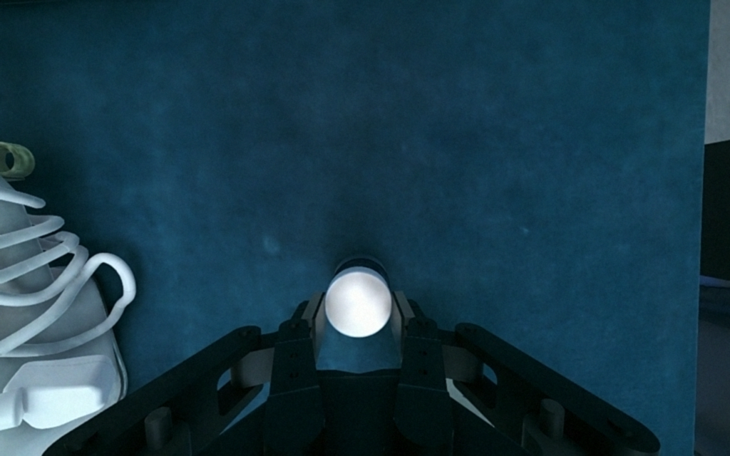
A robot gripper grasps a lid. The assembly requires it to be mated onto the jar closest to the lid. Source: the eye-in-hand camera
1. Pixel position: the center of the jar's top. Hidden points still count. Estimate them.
(361, 292)

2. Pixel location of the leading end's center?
(358, 297)

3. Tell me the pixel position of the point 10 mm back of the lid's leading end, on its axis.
(358, 303)

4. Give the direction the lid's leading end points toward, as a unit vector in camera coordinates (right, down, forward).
[-0.02, -0.08, 1.00]

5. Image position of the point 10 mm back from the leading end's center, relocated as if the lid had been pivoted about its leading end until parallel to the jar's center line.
(358, 303)

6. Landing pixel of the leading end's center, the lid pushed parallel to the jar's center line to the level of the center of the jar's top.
(358, 292)
